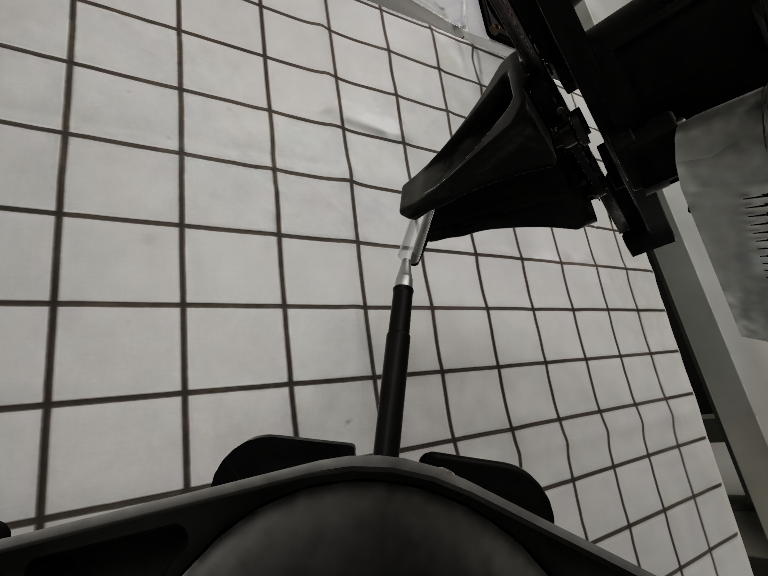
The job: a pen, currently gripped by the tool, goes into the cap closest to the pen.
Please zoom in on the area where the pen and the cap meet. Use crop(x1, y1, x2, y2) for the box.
crop(360, 220, 470, 330)
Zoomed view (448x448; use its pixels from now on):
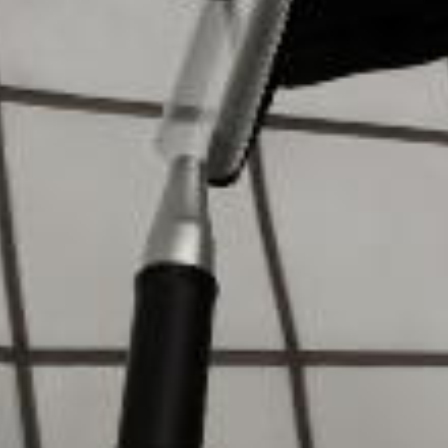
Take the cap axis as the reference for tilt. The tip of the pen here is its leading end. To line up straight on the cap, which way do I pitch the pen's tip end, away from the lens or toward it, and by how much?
Toward the lens, 3°
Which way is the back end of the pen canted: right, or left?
It's canted right.
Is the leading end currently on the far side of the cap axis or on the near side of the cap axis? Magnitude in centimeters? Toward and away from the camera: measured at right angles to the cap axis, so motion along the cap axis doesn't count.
0.3 cm to the near side
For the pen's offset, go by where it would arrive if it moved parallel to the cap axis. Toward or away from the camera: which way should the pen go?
Away from the camera
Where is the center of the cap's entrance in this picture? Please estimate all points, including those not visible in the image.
(197, 151)
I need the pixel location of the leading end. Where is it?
(188, 162)
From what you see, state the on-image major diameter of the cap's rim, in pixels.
83
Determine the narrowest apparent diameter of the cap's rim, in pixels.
48
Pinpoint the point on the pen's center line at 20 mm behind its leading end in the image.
(172, 323)
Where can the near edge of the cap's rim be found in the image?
(204, 128)
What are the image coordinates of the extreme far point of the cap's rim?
(189, 174)
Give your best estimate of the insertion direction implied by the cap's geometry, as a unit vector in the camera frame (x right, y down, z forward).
[0.28, -0.81, 0.51]
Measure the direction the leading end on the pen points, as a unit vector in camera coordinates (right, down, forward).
[0.11, -0.83, 0.54]
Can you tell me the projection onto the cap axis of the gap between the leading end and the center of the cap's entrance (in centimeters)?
0.4
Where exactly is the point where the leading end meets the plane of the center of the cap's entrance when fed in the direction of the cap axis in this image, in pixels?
(198, 132)
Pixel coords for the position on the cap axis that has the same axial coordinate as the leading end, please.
(187, 181)
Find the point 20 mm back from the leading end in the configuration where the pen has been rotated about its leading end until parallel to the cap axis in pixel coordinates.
(137, 319)
